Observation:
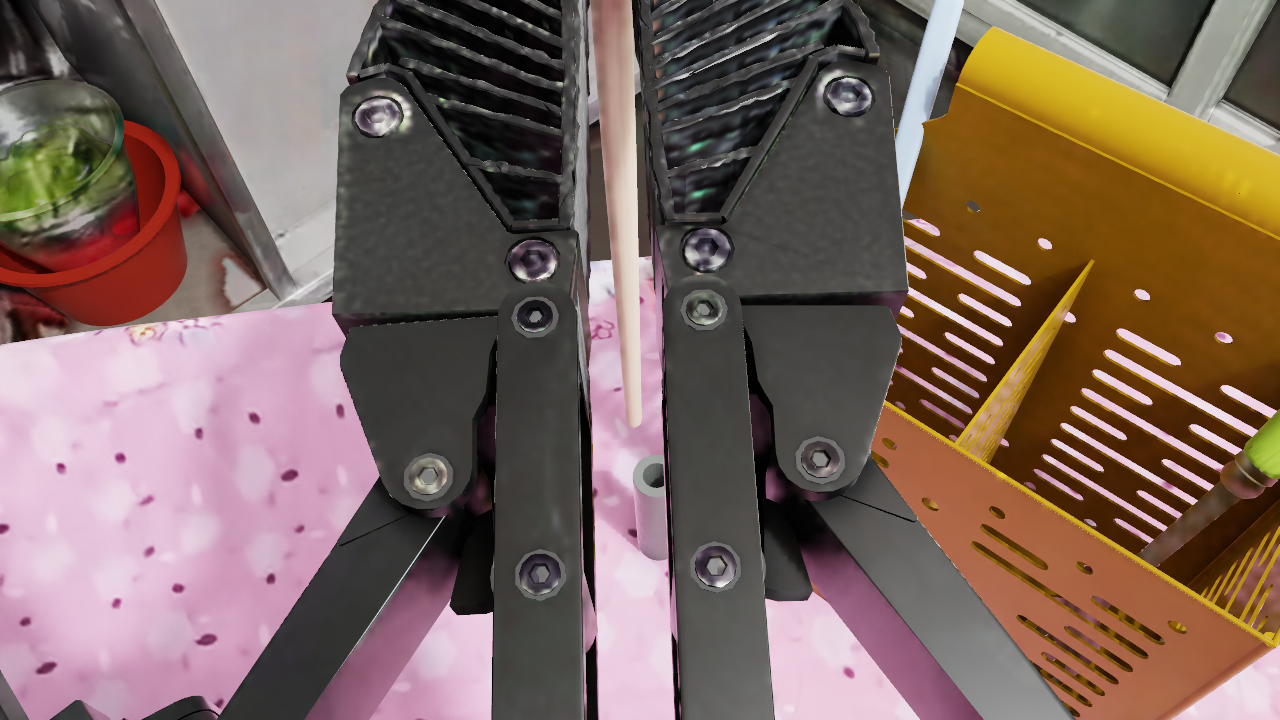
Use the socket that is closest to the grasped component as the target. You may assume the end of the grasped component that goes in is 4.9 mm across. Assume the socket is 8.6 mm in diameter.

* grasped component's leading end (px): [633, 421]
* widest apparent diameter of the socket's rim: 28 px
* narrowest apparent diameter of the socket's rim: 25 px
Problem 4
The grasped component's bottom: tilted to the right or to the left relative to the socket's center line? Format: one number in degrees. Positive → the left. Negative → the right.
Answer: +1
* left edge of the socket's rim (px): [642, 476]
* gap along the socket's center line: 31 mm
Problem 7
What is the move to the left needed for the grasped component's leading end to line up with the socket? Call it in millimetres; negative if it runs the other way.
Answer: -6
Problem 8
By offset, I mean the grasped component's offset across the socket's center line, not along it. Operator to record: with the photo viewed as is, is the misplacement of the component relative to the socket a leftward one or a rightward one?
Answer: Leftward
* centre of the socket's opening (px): [656, 475]
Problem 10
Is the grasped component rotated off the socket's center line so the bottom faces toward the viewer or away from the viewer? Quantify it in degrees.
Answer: away, 6°
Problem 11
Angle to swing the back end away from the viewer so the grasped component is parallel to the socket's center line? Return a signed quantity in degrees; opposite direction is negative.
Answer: +6
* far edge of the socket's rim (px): [655, 463]
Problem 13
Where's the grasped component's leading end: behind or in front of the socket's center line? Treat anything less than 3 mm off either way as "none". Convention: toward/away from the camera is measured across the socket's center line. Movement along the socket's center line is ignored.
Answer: none
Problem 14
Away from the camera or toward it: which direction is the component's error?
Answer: Away from the camera.
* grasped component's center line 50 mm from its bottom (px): [629, 341]
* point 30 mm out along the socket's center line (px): [654, 428]
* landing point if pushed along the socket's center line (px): [637, 470]
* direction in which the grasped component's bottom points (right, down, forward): [0.02, 0.45, 0.89]
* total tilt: 6°
